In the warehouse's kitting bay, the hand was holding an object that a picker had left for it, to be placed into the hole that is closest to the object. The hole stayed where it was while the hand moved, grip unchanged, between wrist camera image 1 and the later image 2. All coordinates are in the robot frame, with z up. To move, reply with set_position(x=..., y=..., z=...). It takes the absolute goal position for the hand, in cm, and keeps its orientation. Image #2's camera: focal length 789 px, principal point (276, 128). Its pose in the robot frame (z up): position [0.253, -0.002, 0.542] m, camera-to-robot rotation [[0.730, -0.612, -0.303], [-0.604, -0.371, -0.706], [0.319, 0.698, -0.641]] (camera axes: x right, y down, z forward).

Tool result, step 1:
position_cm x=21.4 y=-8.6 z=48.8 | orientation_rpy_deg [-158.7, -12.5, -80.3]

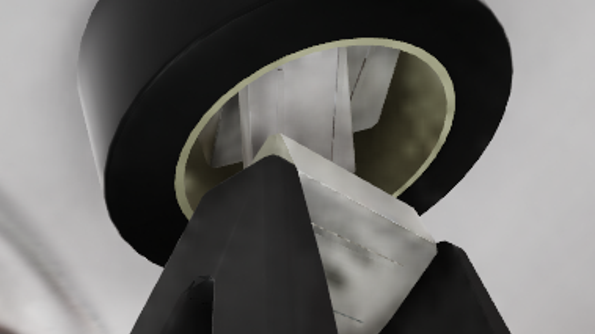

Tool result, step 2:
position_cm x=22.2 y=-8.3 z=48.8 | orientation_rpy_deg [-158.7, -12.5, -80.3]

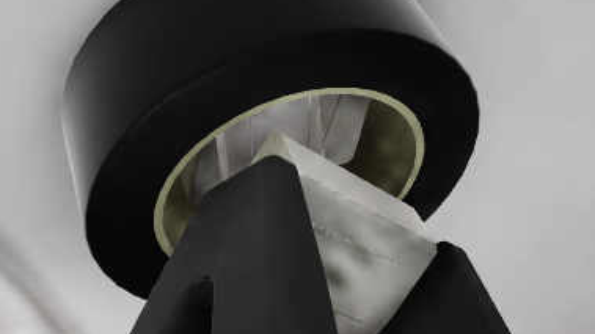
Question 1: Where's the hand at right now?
x=22.2 y=-8.3 z=48.8
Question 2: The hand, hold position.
set_position(x=22.2, y=-8.3, z=48.8)
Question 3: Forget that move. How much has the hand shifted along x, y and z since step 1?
x=0.8 y=0.3 z=0.0
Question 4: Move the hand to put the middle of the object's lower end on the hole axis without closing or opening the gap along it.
set_position(x=22.2, y=-8.3, z=48.8)
